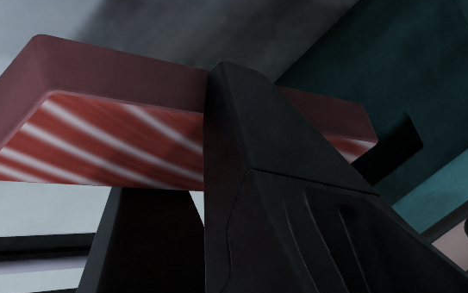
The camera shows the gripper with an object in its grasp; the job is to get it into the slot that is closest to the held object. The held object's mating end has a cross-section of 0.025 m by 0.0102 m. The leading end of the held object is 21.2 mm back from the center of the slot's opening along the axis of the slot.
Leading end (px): [334, 151]
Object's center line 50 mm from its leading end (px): [147, 127]
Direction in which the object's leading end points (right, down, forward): [0.59, 0.08, 0.81]
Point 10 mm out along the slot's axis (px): [353, 153]
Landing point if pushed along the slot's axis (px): [391, 157]

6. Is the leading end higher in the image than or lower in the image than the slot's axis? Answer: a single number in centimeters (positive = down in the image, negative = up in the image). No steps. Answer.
0.0

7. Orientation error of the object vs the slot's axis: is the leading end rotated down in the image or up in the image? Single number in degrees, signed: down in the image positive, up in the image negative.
+1

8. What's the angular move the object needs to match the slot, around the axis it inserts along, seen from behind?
2 degrees counterclockwise

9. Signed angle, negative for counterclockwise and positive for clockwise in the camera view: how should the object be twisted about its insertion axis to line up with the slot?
-2°

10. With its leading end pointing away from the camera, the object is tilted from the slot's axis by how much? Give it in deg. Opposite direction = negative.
+1

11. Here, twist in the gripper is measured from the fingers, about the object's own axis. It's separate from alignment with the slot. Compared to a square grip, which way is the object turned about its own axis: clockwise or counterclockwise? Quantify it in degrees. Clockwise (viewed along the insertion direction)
Clockwise, 3°

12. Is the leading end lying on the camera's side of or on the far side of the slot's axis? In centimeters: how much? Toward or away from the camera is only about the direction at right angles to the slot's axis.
Camera's side, 0.4 cm
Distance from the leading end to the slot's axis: 0.4 cm
